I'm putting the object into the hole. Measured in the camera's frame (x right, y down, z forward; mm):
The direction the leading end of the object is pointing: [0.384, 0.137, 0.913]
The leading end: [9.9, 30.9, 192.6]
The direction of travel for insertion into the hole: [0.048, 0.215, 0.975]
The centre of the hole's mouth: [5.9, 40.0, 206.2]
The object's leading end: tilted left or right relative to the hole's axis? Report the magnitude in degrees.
20° right
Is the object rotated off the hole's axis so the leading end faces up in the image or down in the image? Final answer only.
up
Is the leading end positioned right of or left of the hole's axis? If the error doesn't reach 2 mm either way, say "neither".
right
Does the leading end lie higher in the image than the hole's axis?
yes
